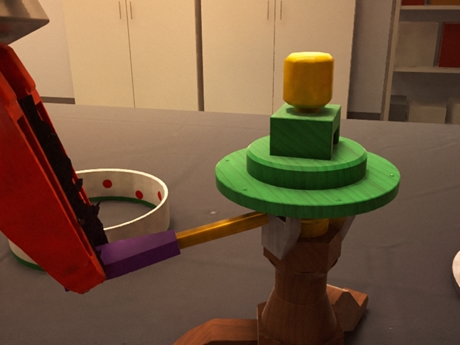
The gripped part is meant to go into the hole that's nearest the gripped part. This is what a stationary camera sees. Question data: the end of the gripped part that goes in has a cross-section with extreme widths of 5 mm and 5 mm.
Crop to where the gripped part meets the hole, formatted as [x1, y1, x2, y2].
[180, 180, 290, 290]
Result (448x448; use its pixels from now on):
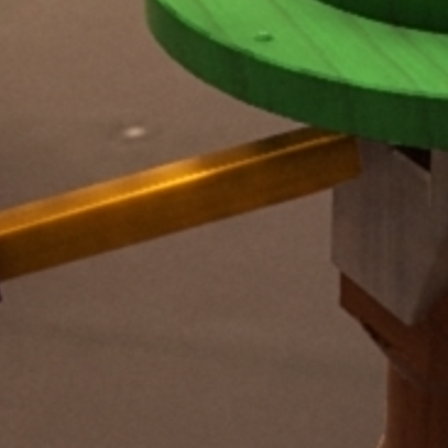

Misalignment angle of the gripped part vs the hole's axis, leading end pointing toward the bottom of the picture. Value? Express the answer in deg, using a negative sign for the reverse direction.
-1

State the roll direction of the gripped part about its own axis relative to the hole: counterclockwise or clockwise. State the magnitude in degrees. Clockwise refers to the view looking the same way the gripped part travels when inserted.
4° counterclockwise

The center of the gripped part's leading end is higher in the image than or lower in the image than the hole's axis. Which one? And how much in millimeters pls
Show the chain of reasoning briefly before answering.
Leading end at (357, 146), hole at (409, 134)
Gap along the axis ≈ 5.4 mm
Pushed straight in, it lands at (407, 134)
Its miss has a component of 1.3 px toward the top of the picture
Scale that way ≈ 11.06 px/mm
Offset = 1.3 / 11.06 = 0.1 mm
=> 0.1 mm higher

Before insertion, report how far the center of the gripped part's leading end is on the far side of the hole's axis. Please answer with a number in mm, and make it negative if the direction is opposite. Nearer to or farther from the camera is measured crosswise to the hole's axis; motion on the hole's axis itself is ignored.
0.4

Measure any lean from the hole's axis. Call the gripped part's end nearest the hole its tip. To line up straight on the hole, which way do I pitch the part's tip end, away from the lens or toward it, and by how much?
Away from the lens, 18°

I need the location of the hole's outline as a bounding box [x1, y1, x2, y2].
[391, 93, 429, 176]

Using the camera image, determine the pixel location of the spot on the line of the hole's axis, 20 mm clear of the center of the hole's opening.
(216, 184)

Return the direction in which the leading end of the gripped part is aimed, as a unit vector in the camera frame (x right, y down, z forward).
[0.96, -0.25, 0.13]

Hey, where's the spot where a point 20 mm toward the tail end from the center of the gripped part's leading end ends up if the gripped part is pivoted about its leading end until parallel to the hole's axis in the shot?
(158, 197)

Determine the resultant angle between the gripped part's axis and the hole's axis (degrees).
19
